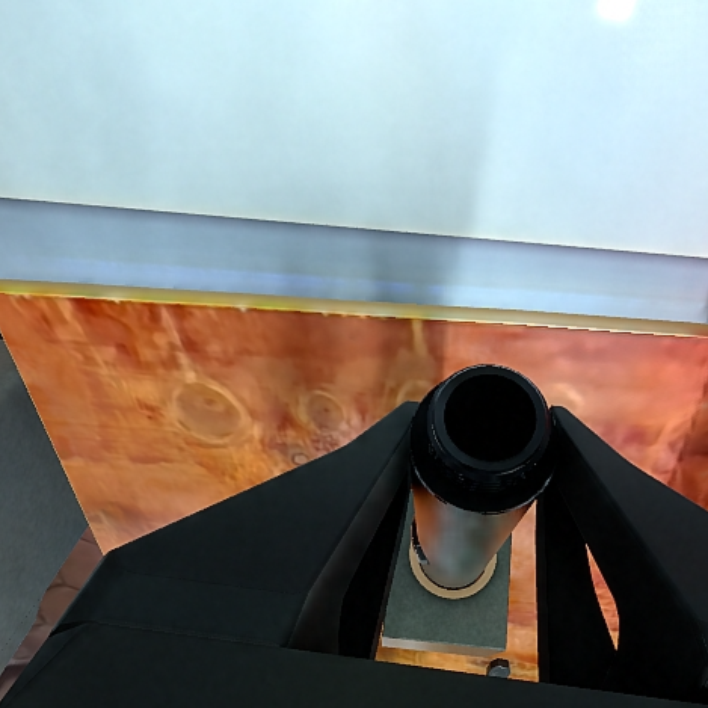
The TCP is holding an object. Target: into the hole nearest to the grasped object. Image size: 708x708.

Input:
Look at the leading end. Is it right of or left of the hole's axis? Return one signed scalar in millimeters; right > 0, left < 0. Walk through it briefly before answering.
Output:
Leading end at (453, 552), hole at (453, 553)
Gap along the axis ≈ 1.2 mm
Pushed straight in, it lands at (452, 553)
Its miss has a component of 0.3 px left
Scale that way ≈ 2.62 px/mm
Offset = 0.3 / 2.62 = 0.1 mm
=> -0.1

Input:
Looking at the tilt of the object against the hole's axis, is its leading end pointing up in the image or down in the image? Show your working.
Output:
Leading end at (453, 552)
50 mm back along its center line: (459, 529)
If it were straight, that would be at (469, 520)
The difference has a component of 9.9 px down in the image
At about 3.25 px/mm, that's 9.9 / 3.25 = 3.0 mm
Its tail end leans asin(3.0 / 50) = 3° that way, so its leading end points up in the image
=> Up

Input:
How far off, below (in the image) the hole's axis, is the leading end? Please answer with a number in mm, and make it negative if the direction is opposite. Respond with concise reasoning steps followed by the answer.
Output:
Leading end at (453, 552), hole at (453, 553)
Gap along the axis ≈ 1.2 mm
Pushed straight in, it lands at (452, 553)
Its miss has a component of 0.1 px down in the image
Scale that way ≈ 2.65 px/mm
Offset = 0.1 / 2.65 = 0.0 mm
=> 0.0

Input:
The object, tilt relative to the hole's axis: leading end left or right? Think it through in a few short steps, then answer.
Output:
Leading end at (453, 552)
50 mm back along its center line: (459, 529)
If it were straight, that would be at (469, 520)
The difference has a component of 10.2 px left
At about 3.26 px/mm, that's 10.2 / 3.26 = 3.1 mm
Its tail end leans asin(3.1 / 50) = 4° that way, so its leading end points right
=> Right

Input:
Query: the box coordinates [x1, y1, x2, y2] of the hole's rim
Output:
[417, 518, 488, 590]

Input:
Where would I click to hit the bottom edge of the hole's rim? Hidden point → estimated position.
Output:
(453, 590)

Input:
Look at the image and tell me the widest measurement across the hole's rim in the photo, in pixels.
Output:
73

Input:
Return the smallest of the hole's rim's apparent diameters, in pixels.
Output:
70

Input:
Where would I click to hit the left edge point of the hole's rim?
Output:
(417, 552)

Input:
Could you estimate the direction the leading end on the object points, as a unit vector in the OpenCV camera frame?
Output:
[-0.02, 0.36, 0.93]
